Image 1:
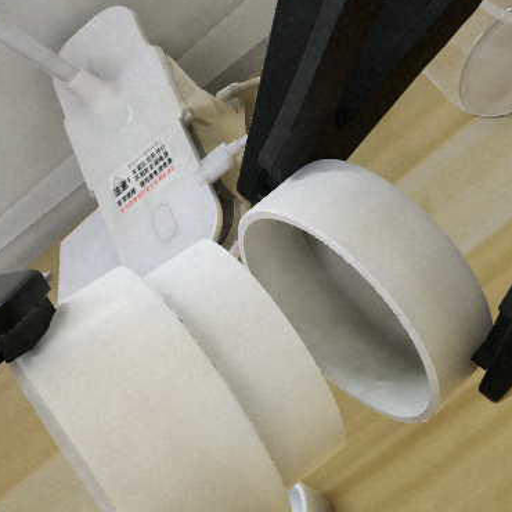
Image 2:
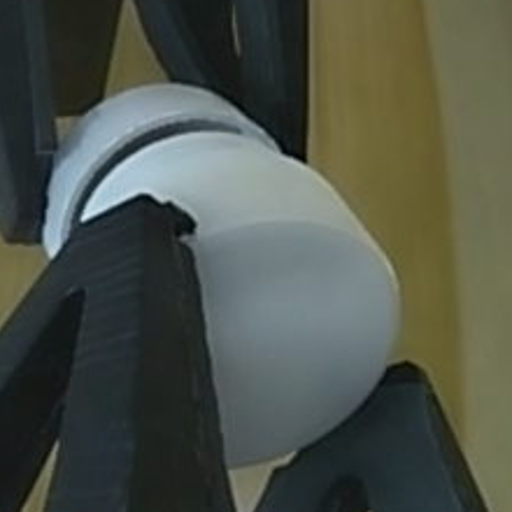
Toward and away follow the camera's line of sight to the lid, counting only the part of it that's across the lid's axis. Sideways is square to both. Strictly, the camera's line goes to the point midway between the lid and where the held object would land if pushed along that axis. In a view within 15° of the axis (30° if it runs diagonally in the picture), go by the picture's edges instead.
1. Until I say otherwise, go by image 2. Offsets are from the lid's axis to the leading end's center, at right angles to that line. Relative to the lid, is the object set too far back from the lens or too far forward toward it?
Too far forward toward the lens, 4.0 mm.
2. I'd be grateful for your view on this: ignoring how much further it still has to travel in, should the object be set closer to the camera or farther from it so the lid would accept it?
farther
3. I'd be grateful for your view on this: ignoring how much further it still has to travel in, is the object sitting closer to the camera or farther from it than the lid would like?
closer
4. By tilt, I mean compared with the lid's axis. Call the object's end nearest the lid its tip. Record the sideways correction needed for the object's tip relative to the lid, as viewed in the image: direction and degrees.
Left, 9°
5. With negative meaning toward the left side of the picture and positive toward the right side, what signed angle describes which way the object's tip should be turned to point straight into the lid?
-9°
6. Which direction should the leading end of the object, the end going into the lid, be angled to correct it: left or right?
left
